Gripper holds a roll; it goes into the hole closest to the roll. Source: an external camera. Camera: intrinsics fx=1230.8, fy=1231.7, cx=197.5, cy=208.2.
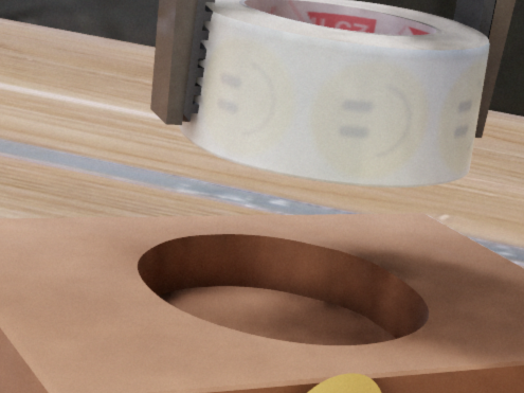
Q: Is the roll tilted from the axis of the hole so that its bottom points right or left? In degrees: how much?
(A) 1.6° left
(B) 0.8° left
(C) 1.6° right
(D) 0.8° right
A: C
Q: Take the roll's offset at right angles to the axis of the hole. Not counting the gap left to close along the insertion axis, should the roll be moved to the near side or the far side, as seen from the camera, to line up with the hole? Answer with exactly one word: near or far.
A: far
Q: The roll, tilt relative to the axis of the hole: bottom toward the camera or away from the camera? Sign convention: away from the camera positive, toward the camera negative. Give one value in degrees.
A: -0.5
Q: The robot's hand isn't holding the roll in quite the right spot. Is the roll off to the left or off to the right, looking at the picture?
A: It's off to the right.
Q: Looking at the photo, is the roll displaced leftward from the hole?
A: No
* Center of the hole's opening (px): (284, 283)
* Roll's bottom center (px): (323, 147)
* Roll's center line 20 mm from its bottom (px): (336, 61)
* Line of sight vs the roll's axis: 77.3°
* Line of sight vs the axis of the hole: 70.4°
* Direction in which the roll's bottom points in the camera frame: [-0.11, 0.95, 0.28]
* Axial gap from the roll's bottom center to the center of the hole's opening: 36 mm
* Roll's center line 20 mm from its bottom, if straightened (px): (338, 62)
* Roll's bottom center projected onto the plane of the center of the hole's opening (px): (298, 291)
